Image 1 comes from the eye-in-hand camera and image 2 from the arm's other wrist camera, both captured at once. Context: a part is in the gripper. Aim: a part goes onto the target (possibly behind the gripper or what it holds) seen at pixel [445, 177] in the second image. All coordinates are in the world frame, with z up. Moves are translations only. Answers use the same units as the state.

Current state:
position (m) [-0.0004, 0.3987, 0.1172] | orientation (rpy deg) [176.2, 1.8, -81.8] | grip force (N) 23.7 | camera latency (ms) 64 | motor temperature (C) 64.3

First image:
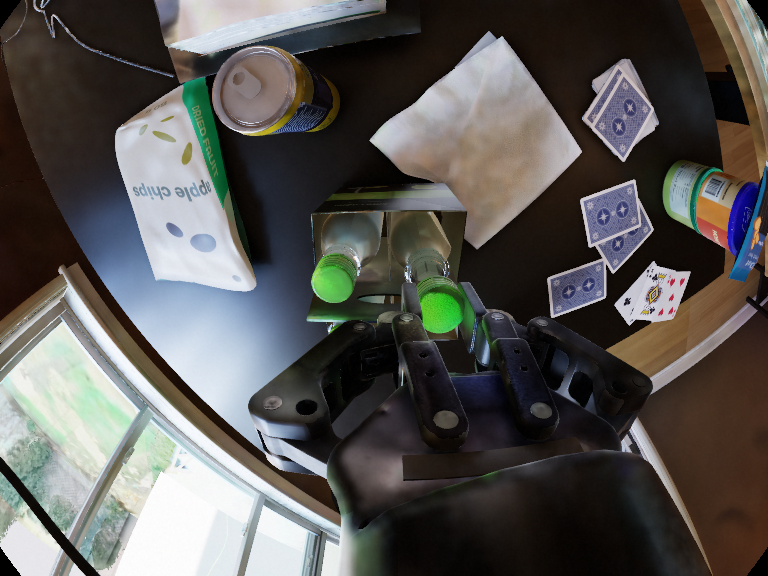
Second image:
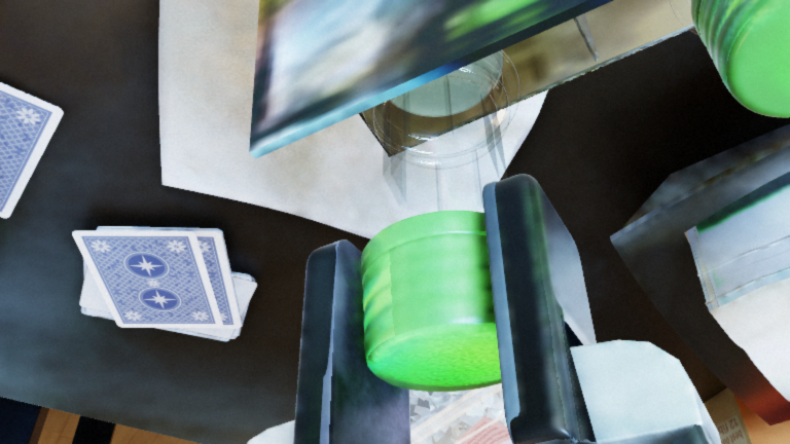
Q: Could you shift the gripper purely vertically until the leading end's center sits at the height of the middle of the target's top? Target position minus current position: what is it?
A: [0.0000, 0.0000, -0.0152]

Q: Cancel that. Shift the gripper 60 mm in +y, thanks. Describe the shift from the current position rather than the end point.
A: [0.0000, 0.0600, 0.0000]
